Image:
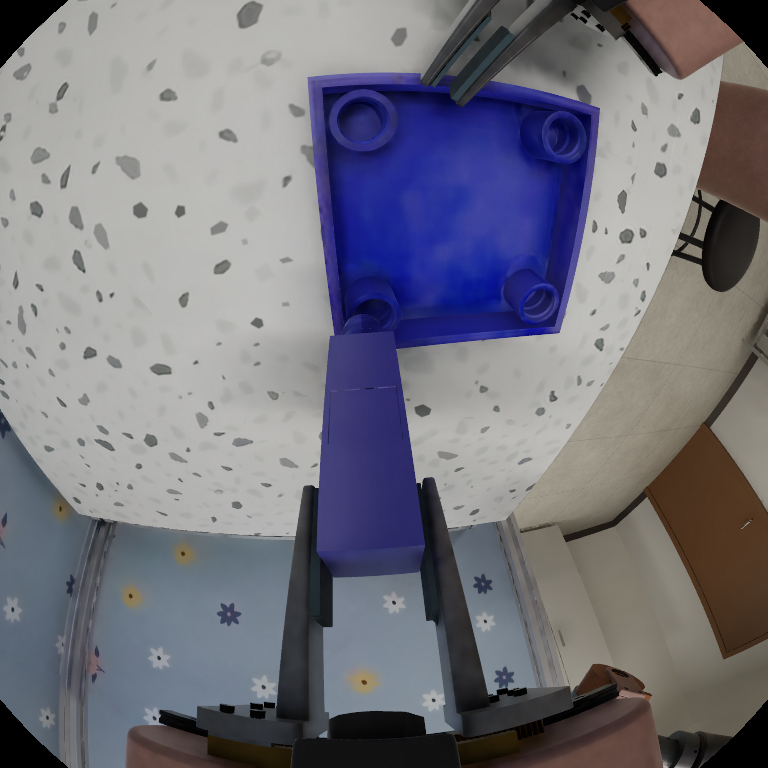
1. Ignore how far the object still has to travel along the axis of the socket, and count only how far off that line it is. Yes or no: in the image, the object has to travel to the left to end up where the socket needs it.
No
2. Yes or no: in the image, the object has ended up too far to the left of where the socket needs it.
Yes
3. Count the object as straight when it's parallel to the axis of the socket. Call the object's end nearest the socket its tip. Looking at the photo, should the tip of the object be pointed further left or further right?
It should be pointed further left.
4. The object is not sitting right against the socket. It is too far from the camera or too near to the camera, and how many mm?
Too near to the camera, by 4 mm.
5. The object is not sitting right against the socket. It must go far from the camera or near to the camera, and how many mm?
Far from the camera, by 4 mm.
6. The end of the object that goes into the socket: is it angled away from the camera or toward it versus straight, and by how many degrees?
Toward the camera, 2°
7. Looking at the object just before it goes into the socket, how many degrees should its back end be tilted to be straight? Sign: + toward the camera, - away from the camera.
+2°
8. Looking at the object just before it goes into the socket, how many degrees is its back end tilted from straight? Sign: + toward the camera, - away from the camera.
-2°
